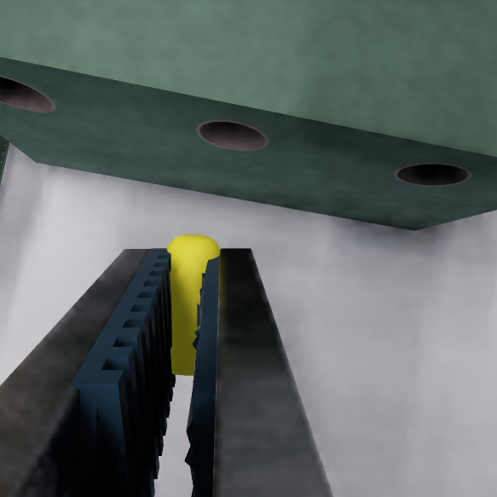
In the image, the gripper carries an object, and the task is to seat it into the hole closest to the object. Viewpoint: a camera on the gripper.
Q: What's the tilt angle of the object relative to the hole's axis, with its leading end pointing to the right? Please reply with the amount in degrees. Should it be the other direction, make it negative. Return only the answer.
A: -7

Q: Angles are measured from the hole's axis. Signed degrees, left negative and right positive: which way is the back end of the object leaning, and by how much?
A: +7°

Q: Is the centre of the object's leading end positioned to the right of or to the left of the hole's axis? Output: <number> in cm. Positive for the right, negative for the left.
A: -0.39

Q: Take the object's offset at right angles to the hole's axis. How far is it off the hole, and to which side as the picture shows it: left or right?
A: 3.9 mm to the left

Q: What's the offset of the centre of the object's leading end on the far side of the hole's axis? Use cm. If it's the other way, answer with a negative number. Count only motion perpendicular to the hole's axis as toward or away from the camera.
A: -0.05

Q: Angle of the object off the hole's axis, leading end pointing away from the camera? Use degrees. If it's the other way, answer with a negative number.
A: -13

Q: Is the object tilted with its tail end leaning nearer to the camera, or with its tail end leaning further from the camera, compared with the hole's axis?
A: further
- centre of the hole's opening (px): (232, 136)
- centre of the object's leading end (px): (194, 234)
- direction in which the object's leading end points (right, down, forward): [0.06, -0.98, -0.18]
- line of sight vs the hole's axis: 69°
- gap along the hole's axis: 1.91 cm
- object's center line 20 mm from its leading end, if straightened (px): (176, 345)
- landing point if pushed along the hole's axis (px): (211, 131)
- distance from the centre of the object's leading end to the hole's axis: 0.39 cm
